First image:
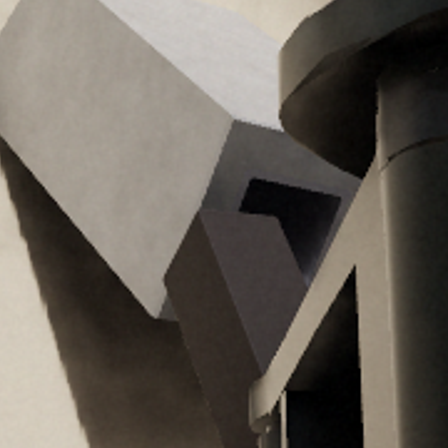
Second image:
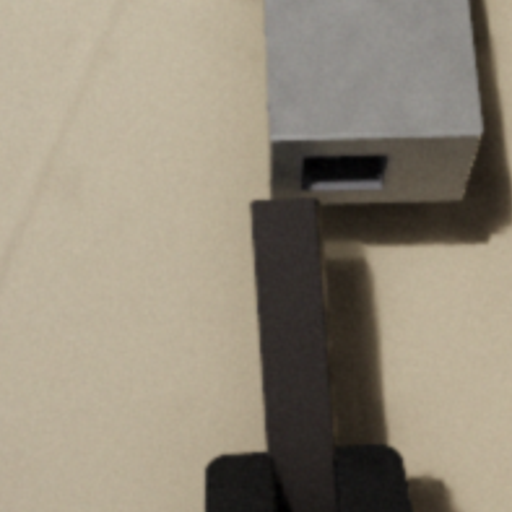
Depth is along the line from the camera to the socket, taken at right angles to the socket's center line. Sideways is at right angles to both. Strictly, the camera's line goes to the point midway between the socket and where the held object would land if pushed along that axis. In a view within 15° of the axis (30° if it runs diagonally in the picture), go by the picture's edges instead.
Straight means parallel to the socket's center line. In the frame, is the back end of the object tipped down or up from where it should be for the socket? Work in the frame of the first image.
down

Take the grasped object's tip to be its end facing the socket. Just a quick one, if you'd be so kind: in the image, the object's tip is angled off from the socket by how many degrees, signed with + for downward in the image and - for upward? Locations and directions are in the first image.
-17°

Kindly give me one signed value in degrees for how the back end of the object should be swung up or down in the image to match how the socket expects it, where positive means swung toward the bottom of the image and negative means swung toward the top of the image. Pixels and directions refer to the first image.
-17°

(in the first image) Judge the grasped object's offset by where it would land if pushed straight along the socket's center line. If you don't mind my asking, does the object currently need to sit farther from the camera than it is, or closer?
farther

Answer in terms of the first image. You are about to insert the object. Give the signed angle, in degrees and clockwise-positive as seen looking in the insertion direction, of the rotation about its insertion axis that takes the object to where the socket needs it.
+6°
